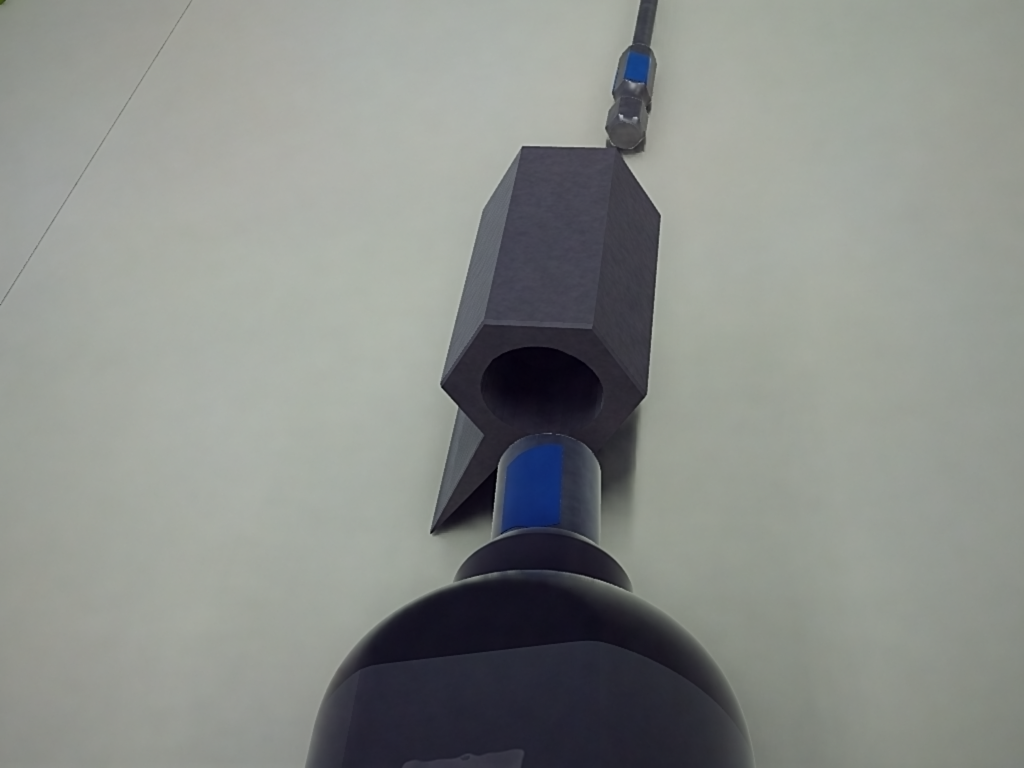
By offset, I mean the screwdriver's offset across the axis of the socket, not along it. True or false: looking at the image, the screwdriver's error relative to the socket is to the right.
True
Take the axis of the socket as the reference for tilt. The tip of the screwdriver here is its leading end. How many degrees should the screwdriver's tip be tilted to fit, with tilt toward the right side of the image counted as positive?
4°
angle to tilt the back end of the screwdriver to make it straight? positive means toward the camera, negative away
-7°
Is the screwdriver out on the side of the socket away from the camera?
No
